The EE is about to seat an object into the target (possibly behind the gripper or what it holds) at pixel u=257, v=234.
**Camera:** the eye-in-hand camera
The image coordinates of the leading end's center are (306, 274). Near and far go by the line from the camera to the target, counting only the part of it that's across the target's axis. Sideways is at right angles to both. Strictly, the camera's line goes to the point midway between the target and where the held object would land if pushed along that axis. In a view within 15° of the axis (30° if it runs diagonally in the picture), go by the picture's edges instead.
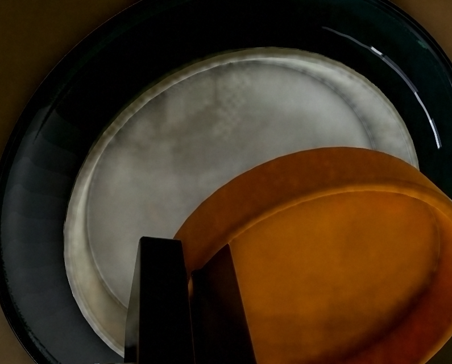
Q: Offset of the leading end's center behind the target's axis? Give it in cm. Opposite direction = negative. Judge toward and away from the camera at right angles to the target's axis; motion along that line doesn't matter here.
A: -1.0
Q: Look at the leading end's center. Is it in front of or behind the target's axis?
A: In front
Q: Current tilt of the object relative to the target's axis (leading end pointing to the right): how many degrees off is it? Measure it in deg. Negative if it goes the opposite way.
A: 8
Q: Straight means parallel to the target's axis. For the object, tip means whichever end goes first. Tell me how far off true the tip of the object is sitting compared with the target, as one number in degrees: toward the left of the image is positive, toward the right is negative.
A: -8°
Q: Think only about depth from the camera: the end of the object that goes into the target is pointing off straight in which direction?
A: Toward the camera
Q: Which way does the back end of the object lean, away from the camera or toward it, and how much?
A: Away from the camera, 8 degrees.
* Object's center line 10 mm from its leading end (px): (324, 311)
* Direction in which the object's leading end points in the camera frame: [-0.23, -0.56, 0.80]
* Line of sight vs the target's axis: 33°
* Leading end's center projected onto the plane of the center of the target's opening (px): (252, 197)
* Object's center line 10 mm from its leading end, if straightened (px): (327, 303)
